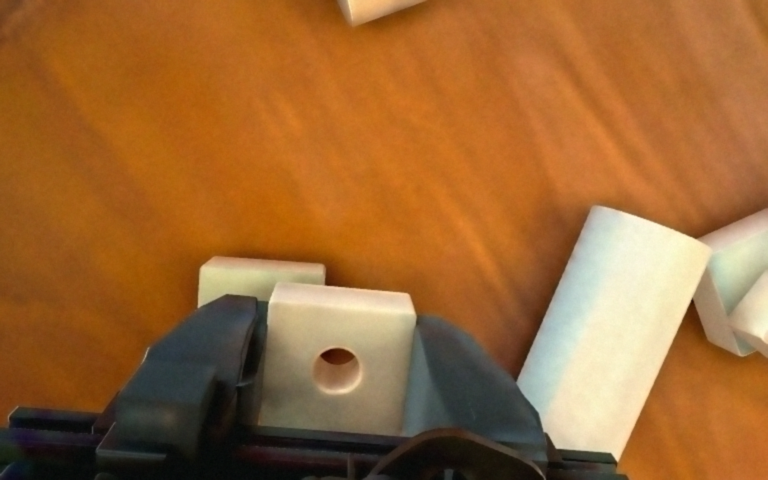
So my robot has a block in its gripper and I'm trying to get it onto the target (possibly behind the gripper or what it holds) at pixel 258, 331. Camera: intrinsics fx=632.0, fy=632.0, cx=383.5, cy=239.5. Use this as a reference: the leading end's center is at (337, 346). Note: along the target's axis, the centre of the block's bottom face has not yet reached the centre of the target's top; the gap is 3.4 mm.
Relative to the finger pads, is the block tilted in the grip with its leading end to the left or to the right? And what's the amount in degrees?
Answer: 0 degrees
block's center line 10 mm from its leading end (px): (337, 363)
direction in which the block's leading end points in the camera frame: [-0.06, -0.22, 0.97]
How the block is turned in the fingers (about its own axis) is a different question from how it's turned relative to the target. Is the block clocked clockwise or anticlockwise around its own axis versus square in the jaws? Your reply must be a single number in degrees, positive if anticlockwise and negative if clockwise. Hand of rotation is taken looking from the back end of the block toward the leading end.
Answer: 0
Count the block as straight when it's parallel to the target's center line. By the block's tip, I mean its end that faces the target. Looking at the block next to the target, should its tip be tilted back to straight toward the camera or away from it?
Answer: Its tip should be tilted back away from the camera.
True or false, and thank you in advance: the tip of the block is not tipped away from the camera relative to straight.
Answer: True
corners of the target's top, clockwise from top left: (198, 264), (325, 273), (316, 395), (192, 388)
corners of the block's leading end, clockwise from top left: (276, 280), (410, 292), (396, 408), (266, 398)
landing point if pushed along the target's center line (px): (337, 342)
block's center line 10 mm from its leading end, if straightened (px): (338, 359)
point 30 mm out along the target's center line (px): (240, 372)
